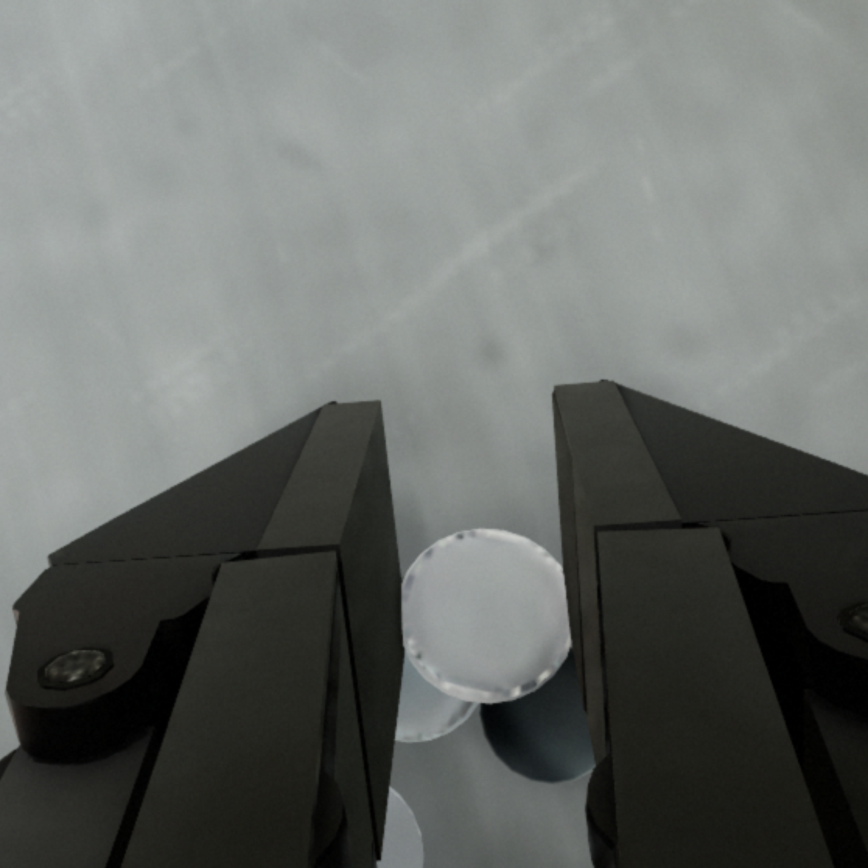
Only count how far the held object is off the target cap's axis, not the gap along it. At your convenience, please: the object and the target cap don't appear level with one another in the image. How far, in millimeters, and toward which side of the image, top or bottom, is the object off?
Toward the top, 5.3 mm
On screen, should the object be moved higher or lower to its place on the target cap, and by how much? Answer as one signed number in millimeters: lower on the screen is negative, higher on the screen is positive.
-5.3 mm
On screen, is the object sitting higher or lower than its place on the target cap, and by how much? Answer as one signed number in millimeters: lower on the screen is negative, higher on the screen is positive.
+5.3 mm
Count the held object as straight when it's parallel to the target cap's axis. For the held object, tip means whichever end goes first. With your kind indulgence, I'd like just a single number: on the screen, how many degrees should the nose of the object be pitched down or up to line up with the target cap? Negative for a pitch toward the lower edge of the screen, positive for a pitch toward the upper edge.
+23°
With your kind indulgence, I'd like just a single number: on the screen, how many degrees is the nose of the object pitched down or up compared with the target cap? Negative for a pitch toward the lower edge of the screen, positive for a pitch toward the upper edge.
-23°
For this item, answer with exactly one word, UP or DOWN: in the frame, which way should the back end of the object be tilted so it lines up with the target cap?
DOWN
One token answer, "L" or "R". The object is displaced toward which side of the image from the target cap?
R
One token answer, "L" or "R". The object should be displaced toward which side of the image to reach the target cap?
L
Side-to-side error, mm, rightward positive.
9.9 mm
